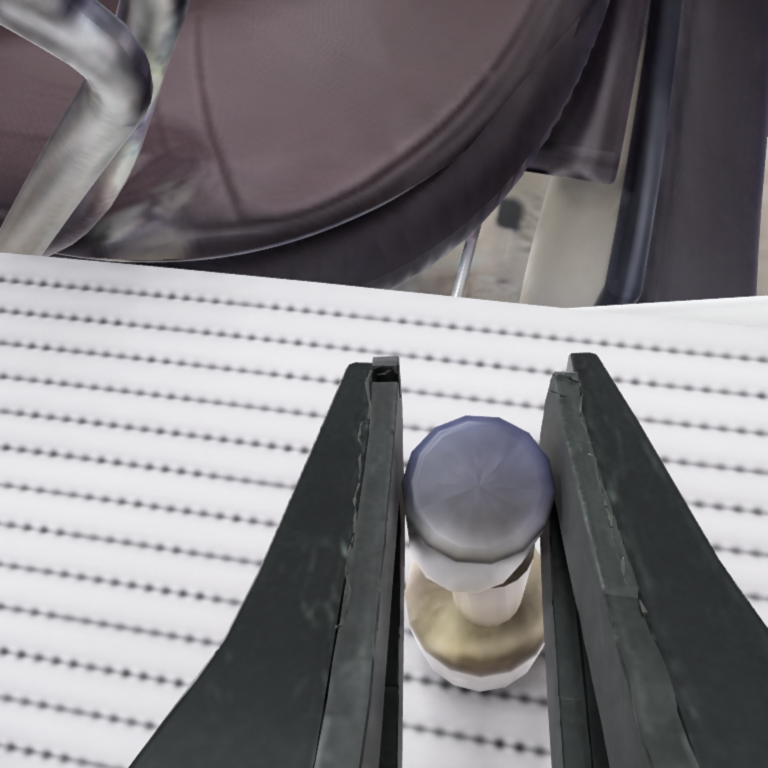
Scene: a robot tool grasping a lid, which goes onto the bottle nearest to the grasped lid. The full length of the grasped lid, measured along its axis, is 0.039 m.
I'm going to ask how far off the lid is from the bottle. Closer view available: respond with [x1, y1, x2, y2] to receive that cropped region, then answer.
[310, 360, 640, 690]
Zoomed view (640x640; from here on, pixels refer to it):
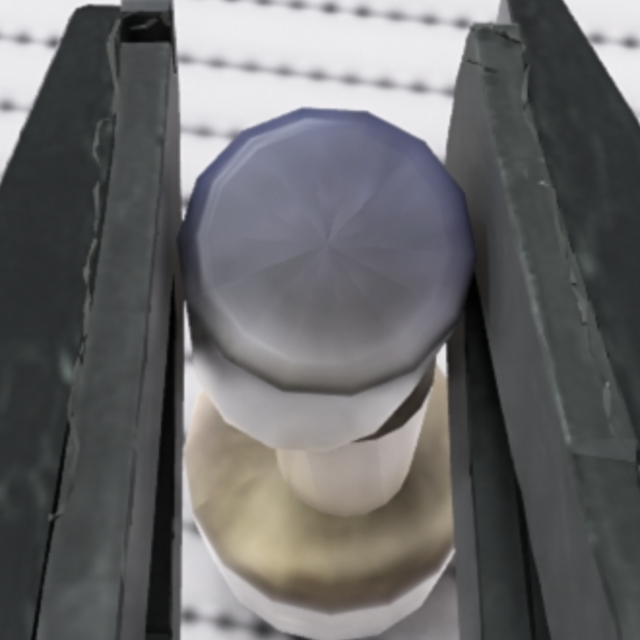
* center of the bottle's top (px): (349, 355)
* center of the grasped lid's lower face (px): (305, 337)
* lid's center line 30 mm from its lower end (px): (320, 271)
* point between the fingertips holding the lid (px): (313, 73)
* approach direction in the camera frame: [0.10, 0.41, 0.91]
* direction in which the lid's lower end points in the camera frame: [0.07, 0.28, 0.96]
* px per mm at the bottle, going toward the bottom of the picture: 14.4
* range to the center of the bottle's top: 11.7 cm
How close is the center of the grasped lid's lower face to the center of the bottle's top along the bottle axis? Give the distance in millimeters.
Can't tell exactly when looking along the axis: probably 0 to 8 mm. A look from the side would help.
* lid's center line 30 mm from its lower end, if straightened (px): (298, 194)
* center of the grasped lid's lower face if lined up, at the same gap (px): (349, 348)
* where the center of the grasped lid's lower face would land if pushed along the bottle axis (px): (305, 344)
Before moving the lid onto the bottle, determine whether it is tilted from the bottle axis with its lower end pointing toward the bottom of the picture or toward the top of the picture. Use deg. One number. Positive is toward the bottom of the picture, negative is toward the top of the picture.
-8
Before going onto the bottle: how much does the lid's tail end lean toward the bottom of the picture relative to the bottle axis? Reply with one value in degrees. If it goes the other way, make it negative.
8
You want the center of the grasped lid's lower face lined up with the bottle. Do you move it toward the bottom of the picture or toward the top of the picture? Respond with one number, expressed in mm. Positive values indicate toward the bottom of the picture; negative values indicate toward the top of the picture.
0.8
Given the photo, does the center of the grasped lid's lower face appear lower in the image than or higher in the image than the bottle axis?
higher
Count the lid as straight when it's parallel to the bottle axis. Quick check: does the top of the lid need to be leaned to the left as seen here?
Yes.
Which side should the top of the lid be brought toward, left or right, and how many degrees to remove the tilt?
Left, 2°
